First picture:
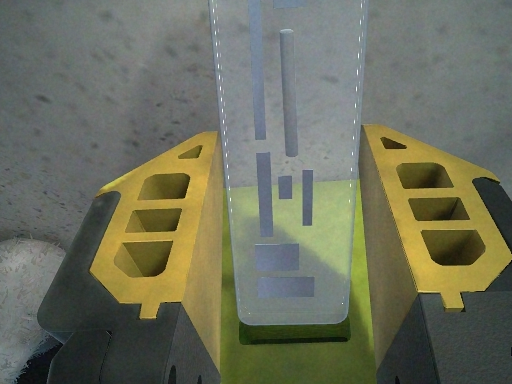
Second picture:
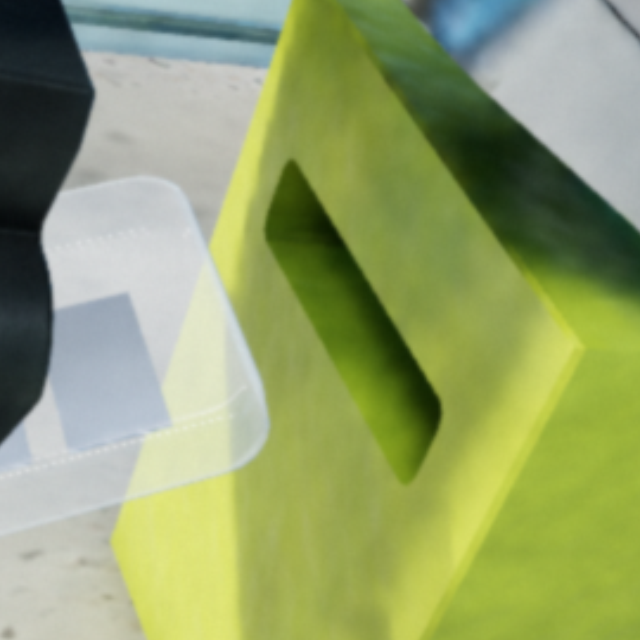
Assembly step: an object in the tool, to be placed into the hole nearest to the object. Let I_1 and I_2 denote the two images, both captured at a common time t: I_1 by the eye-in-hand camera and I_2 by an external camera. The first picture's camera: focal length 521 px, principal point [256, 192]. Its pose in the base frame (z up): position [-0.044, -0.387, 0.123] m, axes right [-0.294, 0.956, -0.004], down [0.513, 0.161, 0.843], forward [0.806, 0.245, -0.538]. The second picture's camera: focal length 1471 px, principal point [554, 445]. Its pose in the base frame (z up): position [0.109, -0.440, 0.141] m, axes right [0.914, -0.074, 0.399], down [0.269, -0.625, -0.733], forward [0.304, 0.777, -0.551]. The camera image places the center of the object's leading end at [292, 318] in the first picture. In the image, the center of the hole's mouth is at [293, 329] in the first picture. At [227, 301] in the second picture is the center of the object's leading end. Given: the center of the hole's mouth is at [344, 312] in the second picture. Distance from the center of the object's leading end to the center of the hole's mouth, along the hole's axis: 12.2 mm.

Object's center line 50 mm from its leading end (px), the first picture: [290, 197]
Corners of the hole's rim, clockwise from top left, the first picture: [239, 317], [348, 313], [351, 341], [238, 345]
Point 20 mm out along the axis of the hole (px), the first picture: [289, 310]
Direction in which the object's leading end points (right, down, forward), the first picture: [0.05, 0.84, 0.54]
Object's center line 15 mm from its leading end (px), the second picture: [63, 342]
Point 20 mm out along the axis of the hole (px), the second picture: [146, 303]
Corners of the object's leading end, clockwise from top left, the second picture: [179, 169], [271, 394], [281, 451], [190, 225]
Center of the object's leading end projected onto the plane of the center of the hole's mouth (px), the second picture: [344, 307]
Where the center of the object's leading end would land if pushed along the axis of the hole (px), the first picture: [295, 330]
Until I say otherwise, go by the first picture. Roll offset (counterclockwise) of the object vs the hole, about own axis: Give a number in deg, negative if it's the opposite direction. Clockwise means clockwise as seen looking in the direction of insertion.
+1
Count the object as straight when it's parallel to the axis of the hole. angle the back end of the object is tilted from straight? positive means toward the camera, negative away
-24°
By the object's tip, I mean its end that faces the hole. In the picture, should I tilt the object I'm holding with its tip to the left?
No
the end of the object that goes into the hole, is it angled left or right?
left
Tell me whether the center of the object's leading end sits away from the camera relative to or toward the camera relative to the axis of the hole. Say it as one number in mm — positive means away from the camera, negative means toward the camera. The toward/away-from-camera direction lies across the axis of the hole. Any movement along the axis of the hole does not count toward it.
0
